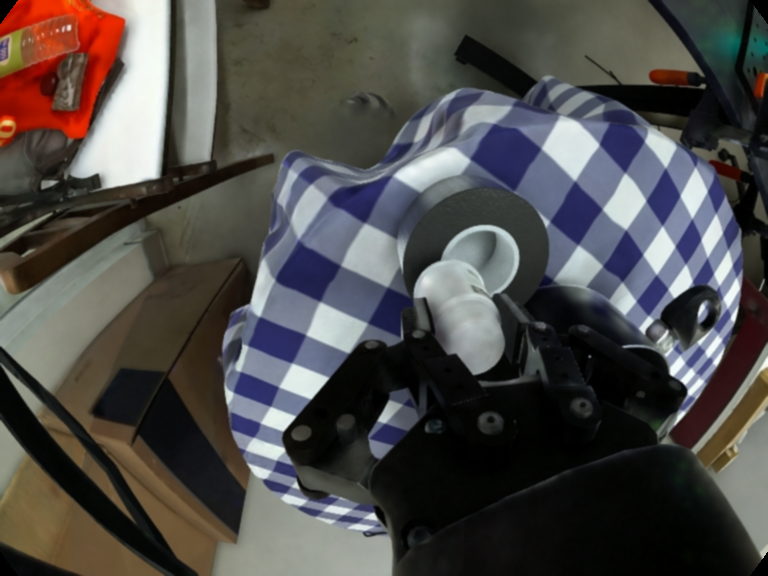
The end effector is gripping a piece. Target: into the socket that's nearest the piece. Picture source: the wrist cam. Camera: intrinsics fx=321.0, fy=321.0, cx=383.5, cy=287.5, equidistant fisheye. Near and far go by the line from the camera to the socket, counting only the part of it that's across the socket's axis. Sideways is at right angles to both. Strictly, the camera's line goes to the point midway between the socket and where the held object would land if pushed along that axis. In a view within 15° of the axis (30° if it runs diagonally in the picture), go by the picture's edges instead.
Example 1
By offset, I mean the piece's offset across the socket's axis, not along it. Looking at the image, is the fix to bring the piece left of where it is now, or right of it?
The fix is to bring it right.
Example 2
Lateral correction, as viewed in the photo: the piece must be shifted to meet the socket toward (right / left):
Right
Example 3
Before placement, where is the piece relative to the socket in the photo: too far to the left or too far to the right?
It's too far to the left.
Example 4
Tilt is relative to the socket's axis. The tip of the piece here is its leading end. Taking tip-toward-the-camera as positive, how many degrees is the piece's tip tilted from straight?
-10 degrees
